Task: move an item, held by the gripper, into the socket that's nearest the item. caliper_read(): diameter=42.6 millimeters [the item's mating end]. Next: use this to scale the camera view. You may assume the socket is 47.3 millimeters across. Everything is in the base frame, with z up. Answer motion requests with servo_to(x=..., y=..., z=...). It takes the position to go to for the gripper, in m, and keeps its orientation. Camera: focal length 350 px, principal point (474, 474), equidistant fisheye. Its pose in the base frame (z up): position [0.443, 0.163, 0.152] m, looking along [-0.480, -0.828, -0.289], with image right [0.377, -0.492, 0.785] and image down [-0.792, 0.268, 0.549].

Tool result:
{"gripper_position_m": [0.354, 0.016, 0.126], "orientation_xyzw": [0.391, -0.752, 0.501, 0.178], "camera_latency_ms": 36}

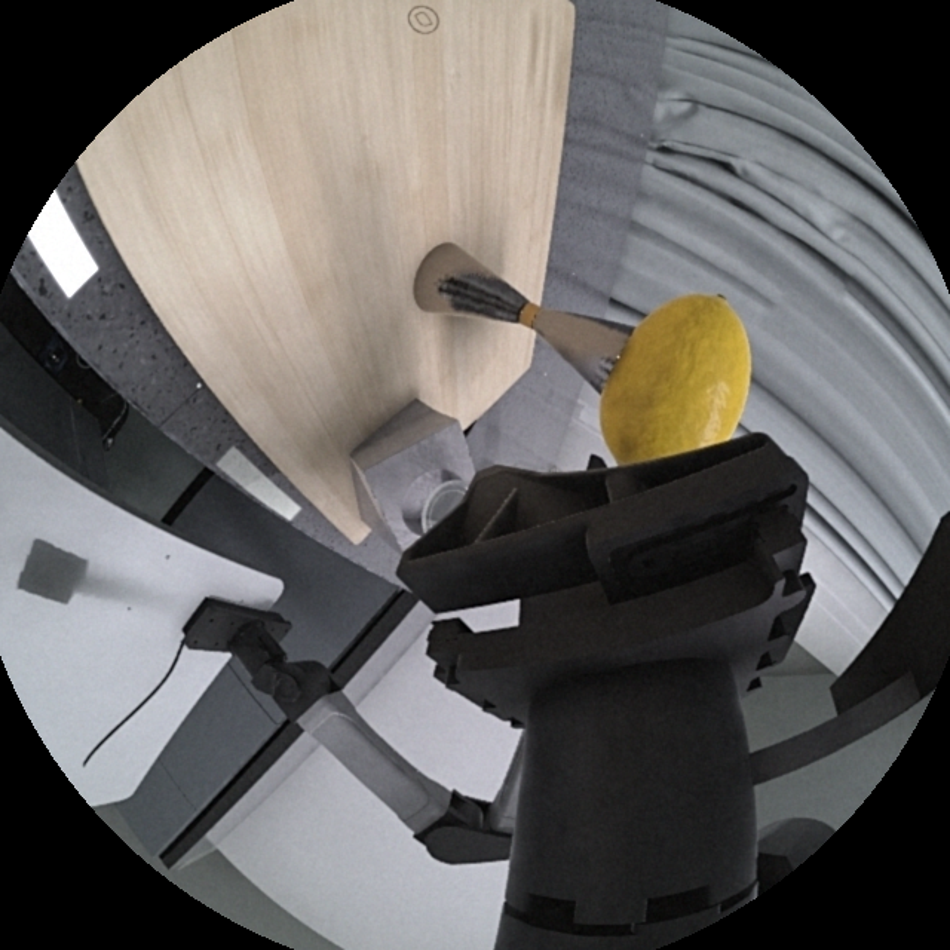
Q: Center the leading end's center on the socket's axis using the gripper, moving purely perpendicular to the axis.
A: servo_to(x=0.351, y=0.015, z=0.128)
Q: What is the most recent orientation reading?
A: [0.391, -0.752, 0.501, 0.178]
